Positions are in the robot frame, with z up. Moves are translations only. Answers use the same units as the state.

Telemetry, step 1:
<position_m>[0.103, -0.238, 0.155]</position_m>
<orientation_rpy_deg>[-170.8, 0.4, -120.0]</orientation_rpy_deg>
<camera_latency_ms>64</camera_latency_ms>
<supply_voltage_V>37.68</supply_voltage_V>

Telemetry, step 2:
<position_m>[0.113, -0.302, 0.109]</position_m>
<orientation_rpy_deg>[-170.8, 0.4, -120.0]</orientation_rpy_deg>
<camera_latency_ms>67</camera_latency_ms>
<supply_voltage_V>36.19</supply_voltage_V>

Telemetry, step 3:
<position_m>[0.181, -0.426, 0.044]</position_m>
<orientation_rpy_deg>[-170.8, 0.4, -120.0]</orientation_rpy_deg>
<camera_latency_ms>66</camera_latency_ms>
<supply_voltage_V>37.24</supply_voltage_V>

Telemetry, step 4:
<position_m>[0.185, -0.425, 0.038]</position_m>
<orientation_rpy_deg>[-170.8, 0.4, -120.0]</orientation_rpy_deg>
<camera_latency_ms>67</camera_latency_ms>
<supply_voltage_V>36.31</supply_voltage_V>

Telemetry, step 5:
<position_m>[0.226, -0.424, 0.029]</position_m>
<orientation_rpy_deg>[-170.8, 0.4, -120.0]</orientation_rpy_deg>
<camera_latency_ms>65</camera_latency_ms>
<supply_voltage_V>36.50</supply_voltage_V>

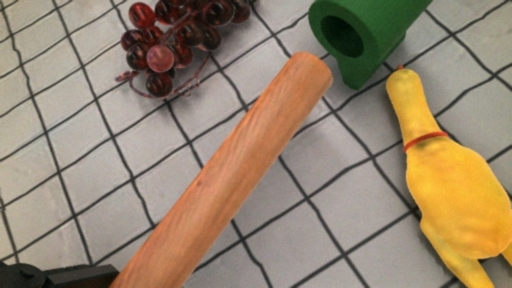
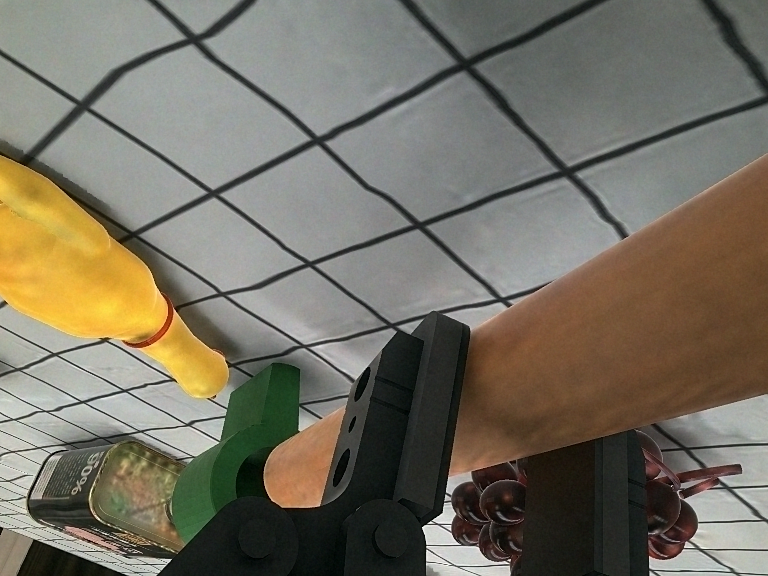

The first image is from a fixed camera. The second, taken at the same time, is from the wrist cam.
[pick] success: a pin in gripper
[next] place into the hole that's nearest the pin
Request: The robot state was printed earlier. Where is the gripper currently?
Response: [0.226, -0.424, 0.029]
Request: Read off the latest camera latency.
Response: 65 ms
